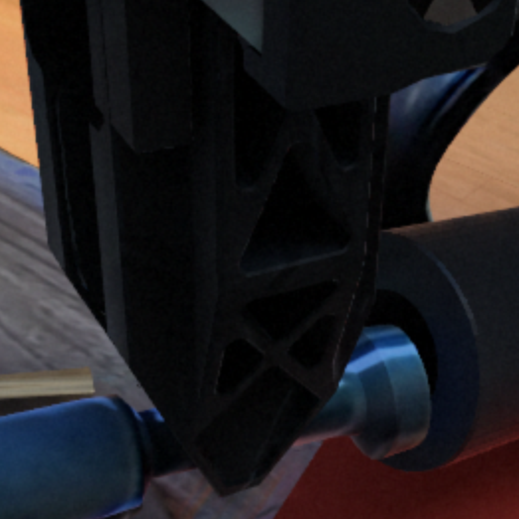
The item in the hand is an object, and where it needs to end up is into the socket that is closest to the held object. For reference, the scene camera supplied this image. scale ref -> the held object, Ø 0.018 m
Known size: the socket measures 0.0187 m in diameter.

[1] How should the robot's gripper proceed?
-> Tilt the object's rear end 3° toward the bottom of the picture and 14° nearer to the camera, pivoting on its leading end. Move the object 0.0045 m toward the top of the picture and 0.0028 m further from the camera. Then push it straight in.
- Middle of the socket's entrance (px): (389,354)
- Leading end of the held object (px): (398,385)
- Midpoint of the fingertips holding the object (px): (212,452)
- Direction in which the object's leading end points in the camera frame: [0.89, -0.17, 0.43]
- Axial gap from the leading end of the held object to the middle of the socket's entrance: 0.0025 m
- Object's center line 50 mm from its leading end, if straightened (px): (65,485)
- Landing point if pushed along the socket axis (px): (411,381)
